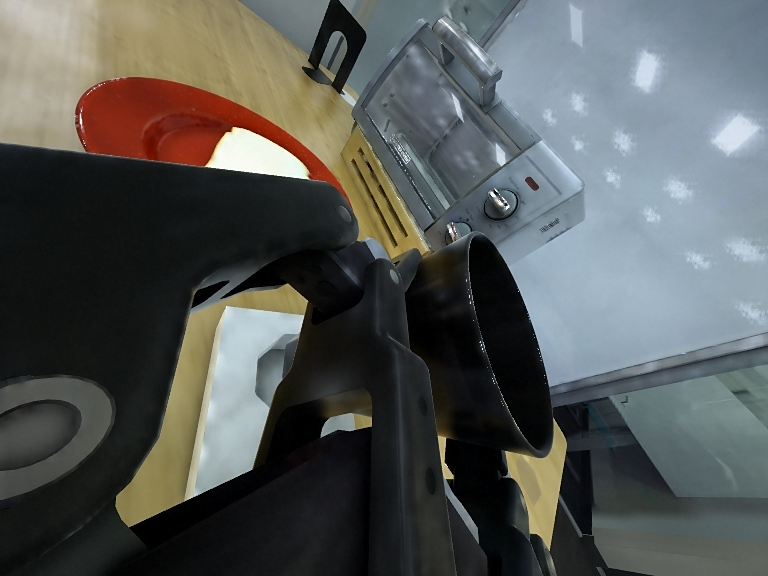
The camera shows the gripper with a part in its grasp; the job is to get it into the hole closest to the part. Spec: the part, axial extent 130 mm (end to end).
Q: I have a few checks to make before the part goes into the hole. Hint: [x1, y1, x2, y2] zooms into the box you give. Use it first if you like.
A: [230, 130, 590, 490]
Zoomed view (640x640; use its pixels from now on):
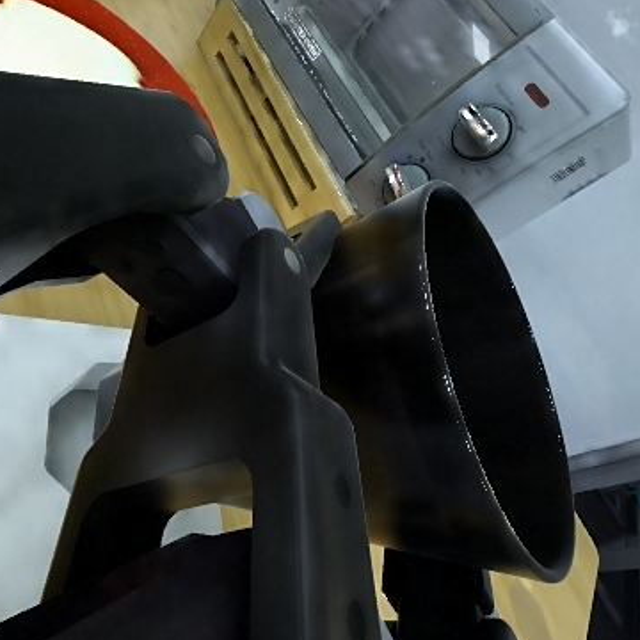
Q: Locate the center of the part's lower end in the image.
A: x=155, y=412
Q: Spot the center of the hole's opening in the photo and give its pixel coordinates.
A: x=125, y=430
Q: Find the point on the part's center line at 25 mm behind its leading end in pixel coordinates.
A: x=193, y=406
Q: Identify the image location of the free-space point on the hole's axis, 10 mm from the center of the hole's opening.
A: x=136, y=423
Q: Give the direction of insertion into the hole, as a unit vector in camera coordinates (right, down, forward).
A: [-0.62, 0.51, 0.60]
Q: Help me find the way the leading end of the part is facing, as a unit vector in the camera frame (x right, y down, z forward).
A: [-0.74, 0.29, 0.61]
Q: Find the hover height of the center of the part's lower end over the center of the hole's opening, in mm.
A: 8.9
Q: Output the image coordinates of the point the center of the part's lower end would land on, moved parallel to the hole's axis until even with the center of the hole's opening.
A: x=145, y=419
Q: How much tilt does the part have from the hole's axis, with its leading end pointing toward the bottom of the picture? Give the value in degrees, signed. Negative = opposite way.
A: -9.7
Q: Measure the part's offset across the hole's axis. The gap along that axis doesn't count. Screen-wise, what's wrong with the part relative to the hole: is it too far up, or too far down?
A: It's too far up on the screen.
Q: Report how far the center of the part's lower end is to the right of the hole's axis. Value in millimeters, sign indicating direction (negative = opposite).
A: 7.2
